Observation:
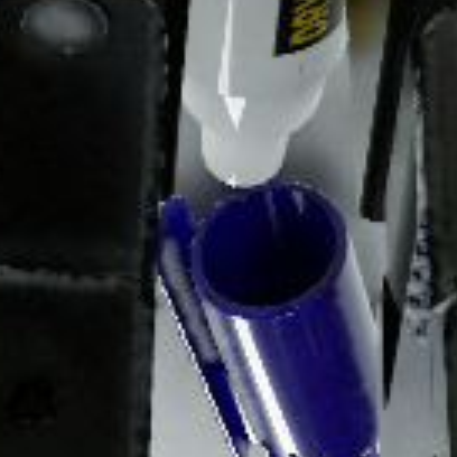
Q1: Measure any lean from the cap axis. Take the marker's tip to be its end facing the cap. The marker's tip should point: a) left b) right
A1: b

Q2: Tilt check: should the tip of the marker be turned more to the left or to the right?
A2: right

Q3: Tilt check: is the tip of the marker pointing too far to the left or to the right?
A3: left

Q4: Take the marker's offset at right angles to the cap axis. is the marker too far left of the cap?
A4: yes

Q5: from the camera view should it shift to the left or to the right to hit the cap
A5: to the right

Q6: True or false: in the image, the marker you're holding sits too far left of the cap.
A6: True

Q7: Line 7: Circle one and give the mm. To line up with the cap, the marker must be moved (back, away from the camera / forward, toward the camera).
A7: Back, away from the camera, 2.9 mm

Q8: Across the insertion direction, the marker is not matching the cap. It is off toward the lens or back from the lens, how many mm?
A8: Toward the lens, 2.9 mm.

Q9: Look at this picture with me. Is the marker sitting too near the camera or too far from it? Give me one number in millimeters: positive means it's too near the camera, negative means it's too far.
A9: +2.9 mm

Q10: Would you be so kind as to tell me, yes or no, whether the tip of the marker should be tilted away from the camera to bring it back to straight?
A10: No

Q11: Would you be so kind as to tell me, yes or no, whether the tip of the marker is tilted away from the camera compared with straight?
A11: Yes

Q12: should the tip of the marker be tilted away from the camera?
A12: no
